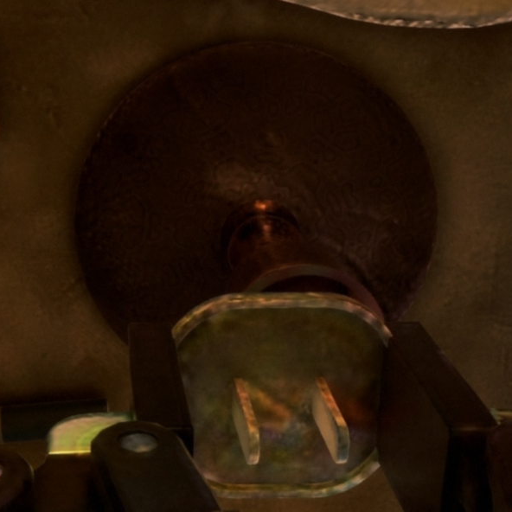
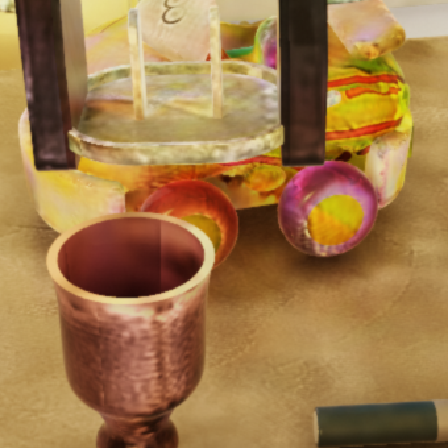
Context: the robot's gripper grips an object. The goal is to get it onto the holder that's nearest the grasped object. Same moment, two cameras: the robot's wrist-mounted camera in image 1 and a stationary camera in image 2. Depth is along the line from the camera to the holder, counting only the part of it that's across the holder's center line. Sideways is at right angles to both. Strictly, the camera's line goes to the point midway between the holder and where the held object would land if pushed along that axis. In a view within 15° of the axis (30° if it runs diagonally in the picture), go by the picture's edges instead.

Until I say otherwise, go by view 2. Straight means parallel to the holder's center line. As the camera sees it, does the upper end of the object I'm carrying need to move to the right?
Yes
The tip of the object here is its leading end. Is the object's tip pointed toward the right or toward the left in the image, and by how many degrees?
Toward the right, 2°
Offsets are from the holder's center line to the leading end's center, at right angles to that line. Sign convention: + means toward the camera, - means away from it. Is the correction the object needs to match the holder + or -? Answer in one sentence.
The correction is -.
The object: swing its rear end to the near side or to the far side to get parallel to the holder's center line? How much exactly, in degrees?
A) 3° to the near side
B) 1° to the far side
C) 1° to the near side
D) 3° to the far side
A
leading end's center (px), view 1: (275, 392)
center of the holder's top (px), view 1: (305, 342)
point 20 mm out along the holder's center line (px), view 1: (324, 384)
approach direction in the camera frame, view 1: [0.05, -0.25, 0.97]
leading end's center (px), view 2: (180, 119)
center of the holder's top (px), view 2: (131, 255)
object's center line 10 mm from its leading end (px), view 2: (176, 62)
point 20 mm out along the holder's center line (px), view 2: (127, 155)
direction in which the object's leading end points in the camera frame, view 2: [0.03, 0.88, 0.47]
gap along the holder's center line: 28 mm
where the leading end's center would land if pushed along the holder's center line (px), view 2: (182, 262)
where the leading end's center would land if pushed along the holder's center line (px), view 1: (255, 331)
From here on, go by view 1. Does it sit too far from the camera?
No.
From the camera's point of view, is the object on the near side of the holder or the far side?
The near side.
